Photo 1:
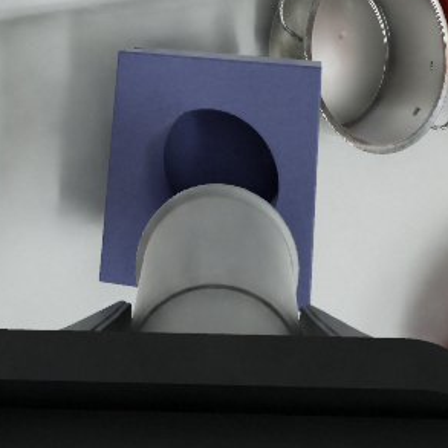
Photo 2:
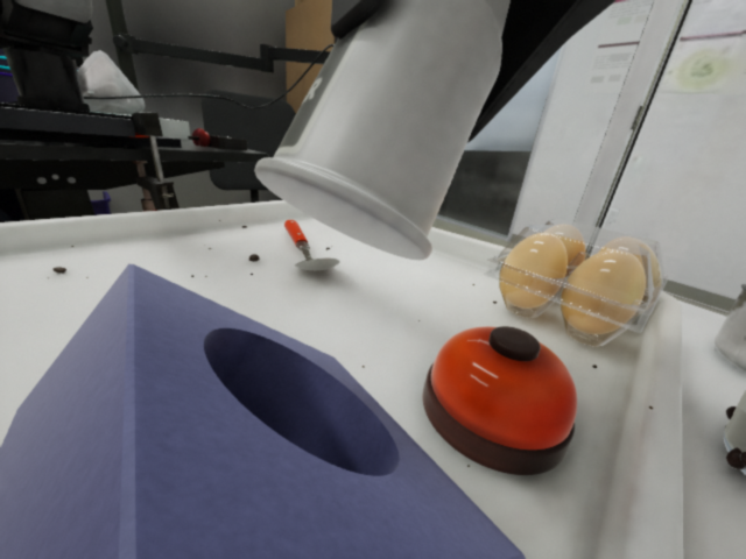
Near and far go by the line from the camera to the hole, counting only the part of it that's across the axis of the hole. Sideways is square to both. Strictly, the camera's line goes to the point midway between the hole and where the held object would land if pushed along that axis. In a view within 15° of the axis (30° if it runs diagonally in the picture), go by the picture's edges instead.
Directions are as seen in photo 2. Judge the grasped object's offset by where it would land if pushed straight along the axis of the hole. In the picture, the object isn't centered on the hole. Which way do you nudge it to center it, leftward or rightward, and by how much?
Rightward, 16.1 mm
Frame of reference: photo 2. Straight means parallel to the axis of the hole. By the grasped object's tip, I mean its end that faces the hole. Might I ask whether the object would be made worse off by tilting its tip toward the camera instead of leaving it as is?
No
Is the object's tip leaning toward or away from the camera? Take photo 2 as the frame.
It's leaning away from the camera.
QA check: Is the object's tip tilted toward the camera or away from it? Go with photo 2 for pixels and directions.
The tip is tilted 2° away from the camera.
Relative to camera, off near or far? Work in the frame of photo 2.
Far
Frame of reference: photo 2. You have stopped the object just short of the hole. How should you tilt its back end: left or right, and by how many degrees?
Right, 9°
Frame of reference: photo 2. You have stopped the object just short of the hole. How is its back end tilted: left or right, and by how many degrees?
Left, 9°
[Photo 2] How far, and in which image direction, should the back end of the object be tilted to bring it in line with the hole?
9° to the right
